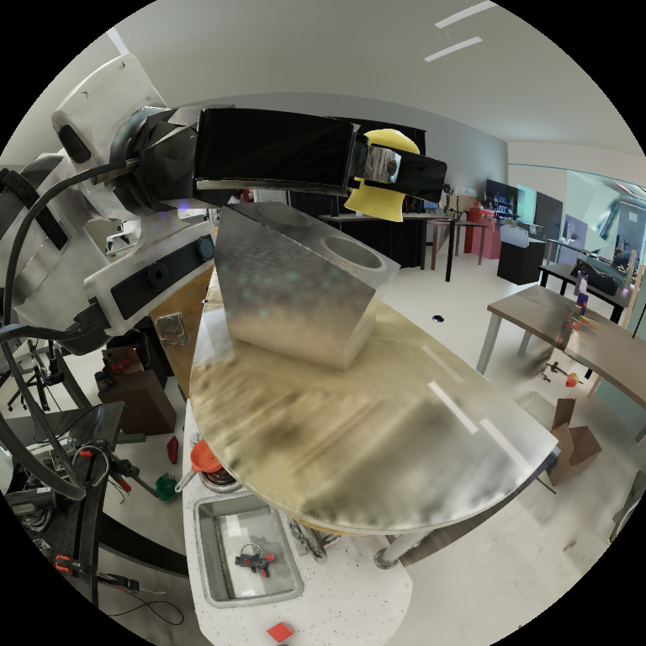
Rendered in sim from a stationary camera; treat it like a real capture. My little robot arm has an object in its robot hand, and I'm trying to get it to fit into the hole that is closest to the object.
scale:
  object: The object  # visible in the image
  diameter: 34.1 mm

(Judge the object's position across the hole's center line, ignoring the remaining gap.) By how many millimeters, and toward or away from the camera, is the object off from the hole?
6.4 mm away from the camera.
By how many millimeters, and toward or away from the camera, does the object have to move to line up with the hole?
6.4 mm toward the camera.
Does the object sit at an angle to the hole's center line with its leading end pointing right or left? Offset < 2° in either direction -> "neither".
Right
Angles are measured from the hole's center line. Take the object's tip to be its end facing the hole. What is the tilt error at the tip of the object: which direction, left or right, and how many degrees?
Right, 10°
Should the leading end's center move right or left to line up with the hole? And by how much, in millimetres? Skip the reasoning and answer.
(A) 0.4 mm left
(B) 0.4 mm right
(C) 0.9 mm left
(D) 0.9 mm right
C
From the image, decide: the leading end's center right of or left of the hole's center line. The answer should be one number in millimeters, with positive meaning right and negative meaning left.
+0.9
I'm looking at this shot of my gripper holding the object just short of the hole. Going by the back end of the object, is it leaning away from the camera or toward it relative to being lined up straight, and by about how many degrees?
Away from the camera, 2°
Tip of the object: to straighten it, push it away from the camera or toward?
Away
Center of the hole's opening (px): [353, 251]
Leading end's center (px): [373, 213]
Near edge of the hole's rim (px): [349, 260]
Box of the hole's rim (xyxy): [324, 237, 381, 268]
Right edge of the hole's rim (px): [381, 265]
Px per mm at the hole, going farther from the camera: 0.5
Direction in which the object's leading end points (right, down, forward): [-0.19, 0.82, 0.53]
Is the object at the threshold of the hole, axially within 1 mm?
No
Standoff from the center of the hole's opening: 23.8 mm
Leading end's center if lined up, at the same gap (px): [371, 214]
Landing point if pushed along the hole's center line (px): [356, 249]
